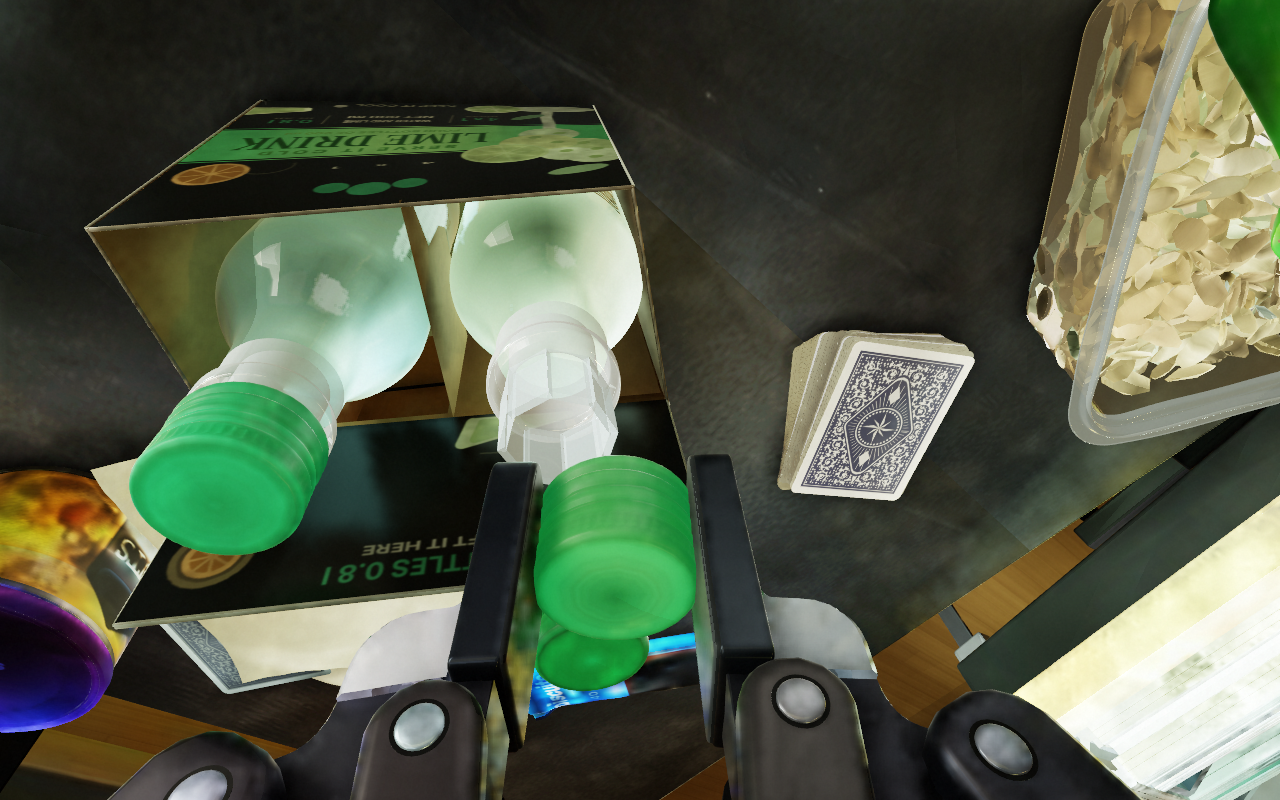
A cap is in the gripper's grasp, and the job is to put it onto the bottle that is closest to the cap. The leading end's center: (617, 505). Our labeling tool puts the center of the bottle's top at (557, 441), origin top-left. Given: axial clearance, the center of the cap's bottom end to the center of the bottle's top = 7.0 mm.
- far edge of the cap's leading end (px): (621, 555)
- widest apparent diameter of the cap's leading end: 149 px
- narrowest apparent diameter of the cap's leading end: 106 px
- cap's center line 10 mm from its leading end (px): (616, 552)
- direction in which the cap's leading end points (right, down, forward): [-0.02, -0.59, 0.81]
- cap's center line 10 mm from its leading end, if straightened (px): (624, 549)
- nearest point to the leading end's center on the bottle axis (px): (559, 468)
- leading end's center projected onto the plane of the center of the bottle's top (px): (612, 478)

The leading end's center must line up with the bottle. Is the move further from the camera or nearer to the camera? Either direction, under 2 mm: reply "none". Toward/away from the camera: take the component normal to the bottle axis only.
nearer

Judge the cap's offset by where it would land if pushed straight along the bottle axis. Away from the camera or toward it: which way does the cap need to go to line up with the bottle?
toward

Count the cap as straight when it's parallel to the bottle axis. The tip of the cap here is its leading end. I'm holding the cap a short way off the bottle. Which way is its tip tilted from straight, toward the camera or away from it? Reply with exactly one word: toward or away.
toward

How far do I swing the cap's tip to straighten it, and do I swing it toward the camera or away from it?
2°, away from the camera

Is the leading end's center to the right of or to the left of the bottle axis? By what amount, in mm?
8.7 mm right

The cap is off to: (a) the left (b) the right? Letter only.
b
